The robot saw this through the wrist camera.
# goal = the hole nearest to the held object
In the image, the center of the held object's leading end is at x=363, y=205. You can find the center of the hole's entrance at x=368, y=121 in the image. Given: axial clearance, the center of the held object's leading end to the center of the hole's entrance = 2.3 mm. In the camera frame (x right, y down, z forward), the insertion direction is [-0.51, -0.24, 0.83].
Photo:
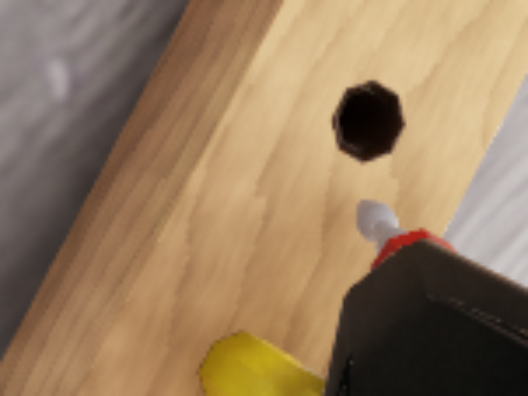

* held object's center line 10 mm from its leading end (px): x=390, y=241
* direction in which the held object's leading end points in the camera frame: [-0.36, -0.44, 0.82]
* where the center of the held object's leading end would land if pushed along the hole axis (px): x=354, y=201
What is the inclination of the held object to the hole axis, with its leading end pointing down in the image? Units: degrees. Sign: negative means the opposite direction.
-14
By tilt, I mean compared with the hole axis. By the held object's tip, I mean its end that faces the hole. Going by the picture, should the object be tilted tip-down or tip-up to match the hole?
tip-down
